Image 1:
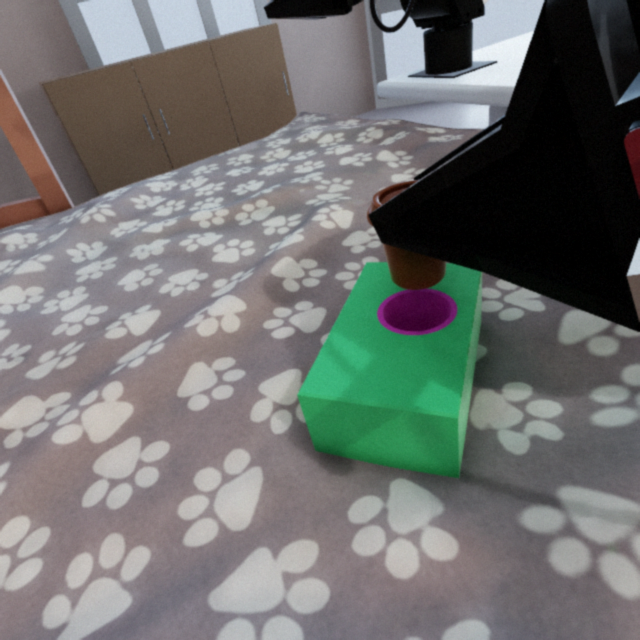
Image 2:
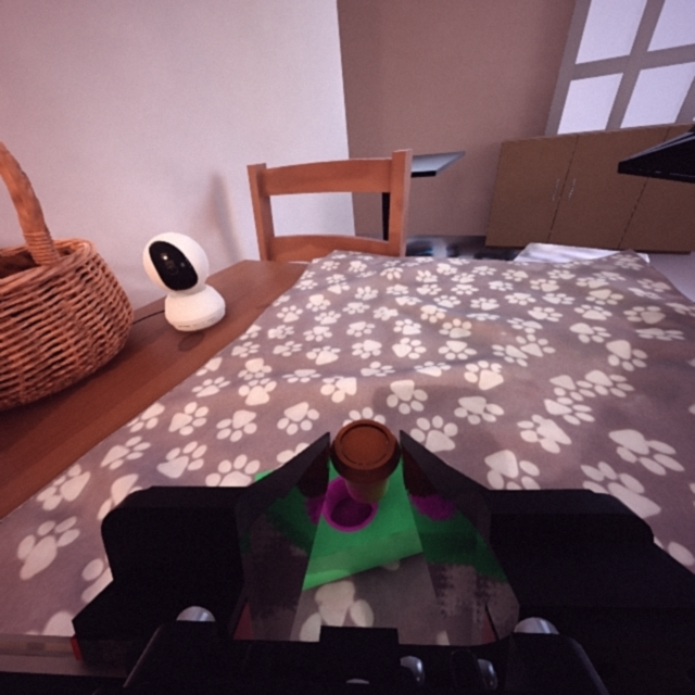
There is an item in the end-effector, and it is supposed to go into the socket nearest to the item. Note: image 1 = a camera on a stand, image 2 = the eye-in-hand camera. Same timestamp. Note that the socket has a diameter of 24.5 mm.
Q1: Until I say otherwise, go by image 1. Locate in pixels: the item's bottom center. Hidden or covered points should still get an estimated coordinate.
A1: (418, 277)
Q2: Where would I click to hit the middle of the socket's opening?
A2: (416, 310)
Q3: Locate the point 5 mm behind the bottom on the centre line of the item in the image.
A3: (417, 265)
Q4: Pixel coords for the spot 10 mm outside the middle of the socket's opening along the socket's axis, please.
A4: (414, 287)
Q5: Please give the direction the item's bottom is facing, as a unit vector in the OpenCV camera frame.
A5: [0.21, 0.80, 0.56]
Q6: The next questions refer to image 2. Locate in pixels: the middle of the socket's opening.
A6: (349, 500)
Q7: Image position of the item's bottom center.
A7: (367, 485)
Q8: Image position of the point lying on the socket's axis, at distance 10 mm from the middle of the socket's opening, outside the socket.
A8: (347, 489)
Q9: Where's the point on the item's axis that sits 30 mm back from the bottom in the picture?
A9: (364, 445)
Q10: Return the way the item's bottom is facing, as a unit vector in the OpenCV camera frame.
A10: [0.08, 0.83, 0.55]
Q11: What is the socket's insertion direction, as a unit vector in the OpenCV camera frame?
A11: [0.10, 0.81, 0.57]
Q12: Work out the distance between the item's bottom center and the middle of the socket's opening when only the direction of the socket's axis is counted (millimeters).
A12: 8 mm
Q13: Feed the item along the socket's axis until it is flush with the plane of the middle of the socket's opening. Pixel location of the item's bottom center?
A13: (368, 493)
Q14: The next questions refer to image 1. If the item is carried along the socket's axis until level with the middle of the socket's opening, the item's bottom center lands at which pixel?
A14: (419, 294)
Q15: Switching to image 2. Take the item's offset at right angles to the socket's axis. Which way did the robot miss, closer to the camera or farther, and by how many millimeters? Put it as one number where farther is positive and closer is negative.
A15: +2 mm
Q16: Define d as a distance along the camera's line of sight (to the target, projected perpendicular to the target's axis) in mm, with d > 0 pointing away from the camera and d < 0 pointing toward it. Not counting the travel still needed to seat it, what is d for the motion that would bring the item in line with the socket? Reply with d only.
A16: -2
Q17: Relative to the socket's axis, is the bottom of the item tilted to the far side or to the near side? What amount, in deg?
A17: Near side, 1°
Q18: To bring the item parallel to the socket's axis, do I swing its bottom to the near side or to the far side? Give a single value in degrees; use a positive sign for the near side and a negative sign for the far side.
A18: -1
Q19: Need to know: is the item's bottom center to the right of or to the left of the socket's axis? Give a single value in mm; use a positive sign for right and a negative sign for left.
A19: +10
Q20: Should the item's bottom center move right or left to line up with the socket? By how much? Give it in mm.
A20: Left, 10 mm
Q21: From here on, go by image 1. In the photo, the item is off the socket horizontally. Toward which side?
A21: The right side
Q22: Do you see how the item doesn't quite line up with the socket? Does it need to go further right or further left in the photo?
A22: It needs to go further left.
